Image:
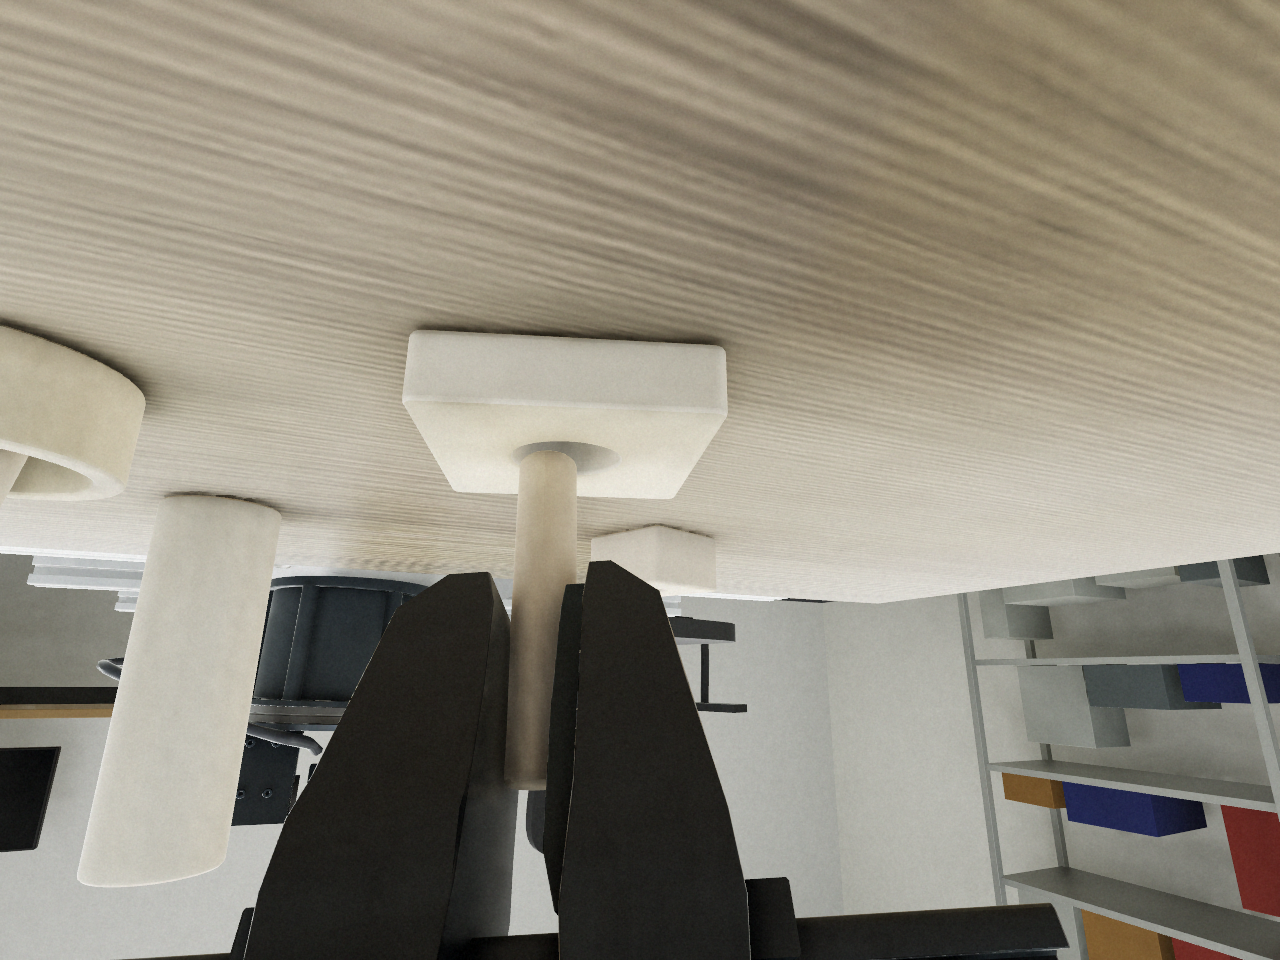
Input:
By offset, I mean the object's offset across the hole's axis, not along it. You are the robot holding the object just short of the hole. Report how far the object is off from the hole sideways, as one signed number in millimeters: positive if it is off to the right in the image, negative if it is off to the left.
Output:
-2.9 mm

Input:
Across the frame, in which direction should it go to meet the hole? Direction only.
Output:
right

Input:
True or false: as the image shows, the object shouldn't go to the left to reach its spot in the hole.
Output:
True

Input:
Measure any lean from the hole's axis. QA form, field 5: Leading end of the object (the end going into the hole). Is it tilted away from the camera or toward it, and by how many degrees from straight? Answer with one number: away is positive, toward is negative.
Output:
17°

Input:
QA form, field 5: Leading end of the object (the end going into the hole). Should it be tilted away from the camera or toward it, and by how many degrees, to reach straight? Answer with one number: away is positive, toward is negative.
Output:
-17°

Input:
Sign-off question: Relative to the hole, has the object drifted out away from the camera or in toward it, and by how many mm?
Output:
In toward the camera, 2.8 mm

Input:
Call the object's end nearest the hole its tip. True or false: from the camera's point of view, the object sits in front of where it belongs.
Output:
True
